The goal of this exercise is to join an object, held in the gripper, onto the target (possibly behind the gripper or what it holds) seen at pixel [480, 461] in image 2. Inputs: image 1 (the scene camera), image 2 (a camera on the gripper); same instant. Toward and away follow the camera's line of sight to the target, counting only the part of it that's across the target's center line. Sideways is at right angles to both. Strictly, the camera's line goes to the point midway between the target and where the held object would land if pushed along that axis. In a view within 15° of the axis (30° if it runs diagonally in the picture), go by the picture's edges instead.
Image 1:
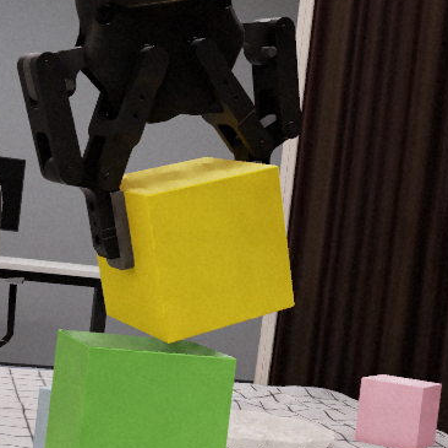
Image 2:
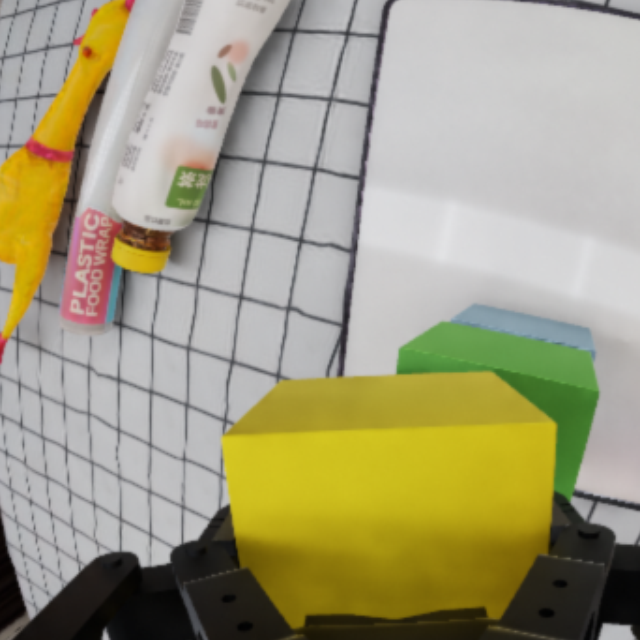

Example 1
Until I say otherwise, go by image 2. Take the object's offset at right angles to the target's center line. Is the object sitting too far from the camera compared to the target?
Yes
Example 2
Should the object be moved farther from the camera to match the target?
No
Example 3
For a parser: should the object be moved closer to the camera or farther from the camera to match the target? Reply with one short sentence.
It should be moved closer to the camera.
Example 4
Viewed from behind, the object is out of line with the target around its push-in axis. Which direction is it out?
Counterclockwise
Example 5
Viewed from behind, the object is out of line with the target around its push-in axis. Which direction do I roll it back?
Clockwise
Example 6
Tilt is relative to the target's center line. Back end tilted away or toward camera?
toward
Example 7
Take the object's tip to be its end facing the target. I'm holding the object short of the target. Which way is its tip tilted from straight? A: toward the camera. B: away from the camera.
B
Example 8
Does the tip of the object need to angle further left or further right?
Further right
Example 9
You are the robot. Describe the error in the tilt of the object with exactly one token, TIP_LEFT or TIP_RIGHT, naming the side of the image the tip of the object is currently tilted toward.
TIP_LEFT
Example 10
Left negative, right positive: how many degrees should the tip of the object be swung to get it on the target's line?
14°
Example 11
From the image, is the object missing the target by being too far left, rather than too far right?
Yes
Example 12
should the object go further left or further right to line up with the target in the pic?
further right
